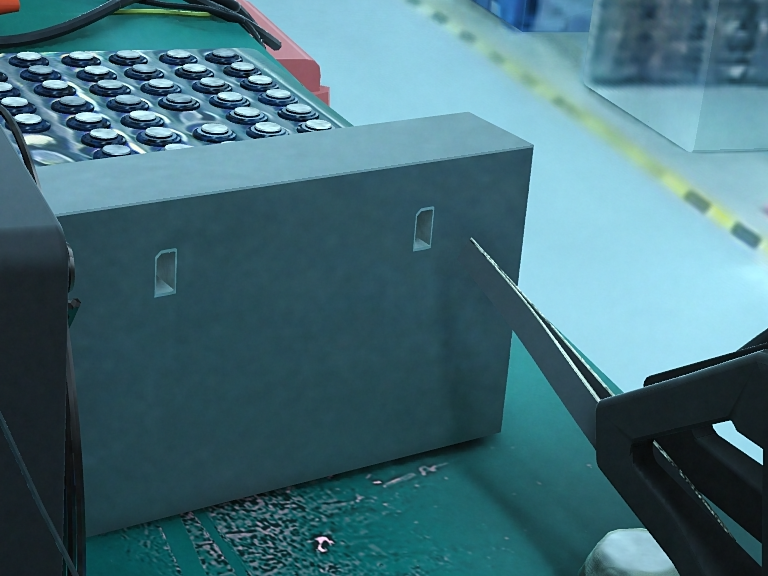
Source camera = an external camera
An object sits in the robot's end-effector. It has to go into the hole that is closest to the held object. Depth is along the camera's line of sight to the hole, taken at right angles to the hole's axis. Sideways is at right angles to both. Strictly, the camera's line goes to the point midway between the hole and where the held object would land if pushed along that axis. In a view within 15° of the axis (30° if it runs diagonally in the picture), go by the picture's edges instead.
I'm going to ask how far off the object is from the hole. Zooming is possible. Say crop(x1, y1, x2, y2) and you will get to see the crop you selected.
crop(390, 180, 560, 350)
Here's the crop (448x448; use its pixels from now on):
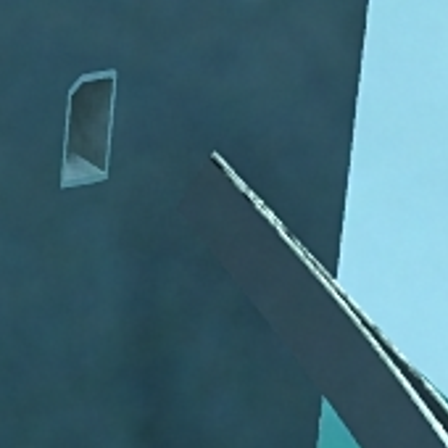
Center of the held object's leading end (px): [195, 177]
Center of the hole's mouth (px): [88, 128]
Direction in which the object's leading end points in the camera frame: [-0.49, -0.68, 0.55]
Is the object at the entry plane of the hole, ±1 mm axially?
No
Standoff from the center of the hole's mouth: 16.6 mm
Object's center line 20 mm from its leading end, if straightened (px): [332, 262]
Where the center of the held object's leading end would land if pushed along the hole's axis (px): [88, 112]
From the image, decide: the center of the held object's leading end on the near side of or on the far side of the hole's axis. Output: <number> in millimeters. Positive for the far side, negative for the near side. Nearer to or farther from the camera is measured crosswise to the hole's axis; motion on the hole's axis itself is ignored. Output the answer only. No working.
-1.0
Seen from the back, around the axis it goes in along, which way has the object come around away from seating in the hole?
Clockwise
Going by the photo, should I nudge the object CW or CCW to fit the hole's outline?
Nudge it 15° CCW.
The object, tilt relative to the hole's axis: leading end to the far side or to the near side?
Near side
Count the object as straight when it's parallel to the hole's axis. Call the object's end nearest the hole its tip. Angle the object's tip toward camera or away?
away
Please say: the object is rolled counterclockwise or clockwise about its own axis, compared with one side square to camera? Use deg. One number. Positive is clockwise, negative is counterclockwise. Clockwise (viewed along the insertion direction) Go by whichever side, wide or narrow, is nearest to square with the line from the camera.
-32
